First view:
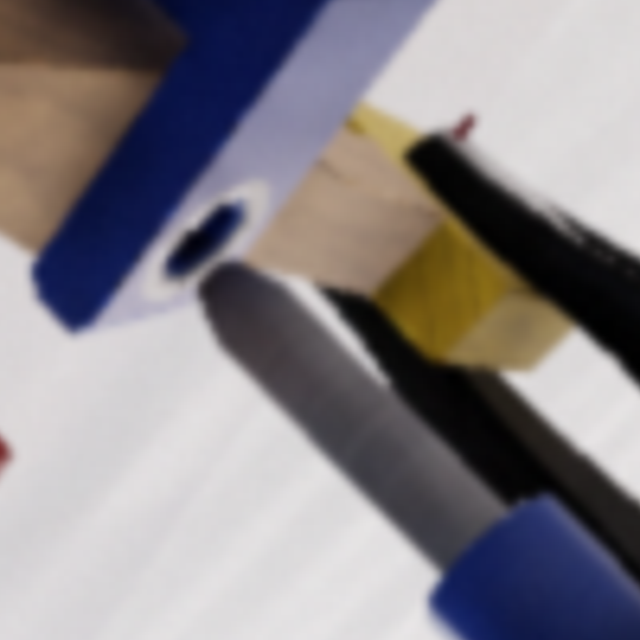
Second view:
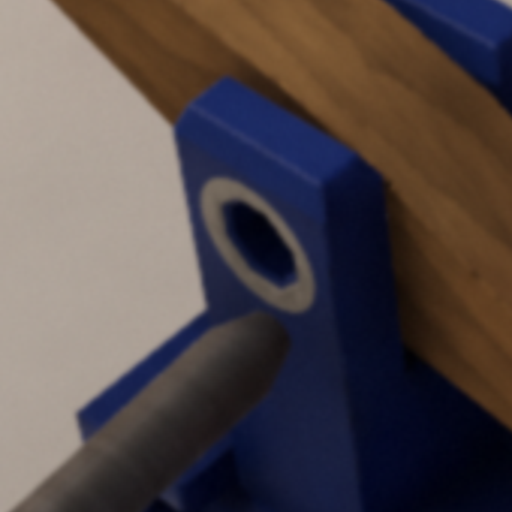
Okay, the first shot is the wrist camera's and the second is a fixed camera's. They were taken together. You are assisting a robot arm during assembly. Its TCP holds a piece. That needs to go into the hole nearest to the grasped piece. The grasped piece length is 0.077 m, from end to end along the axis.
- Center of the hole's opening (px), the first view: (206, 241)
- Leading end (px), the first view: (214, 275)
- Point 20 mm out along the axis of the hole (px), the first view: (360, 398)
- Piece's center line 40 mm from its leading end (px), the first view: (532, 603)
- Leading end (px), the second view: (274, 329)
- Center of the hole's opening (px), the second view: (257, 244)
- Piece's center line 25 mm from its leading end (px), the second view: (85, 503)
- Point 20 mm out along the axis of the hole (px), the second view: (100, 371)
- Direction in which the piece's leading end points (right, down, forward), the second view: [0.71, -0.65, 0.29]
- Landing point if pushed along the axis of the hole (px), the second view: (314, 296)
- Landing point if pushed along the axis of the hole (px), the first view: (172, 233)

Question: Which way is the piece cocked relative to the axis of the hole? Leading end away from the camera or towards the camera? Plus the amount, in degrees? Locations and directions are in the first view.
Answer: Away, 3 degrees

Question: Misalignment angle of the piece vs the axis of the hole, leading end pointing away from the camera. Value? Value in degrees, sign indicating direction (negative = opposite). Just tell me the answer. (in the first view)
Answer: +3

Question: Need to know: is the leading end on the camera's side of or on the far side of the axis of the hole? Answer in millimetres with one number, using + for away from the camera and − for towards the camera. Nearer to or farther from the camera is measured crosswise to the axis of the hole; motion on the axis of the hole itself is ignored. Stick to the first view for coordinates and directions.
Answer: -7.3

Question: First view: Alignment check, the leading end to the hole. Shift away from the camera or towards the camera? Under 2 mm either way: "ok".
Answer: Away
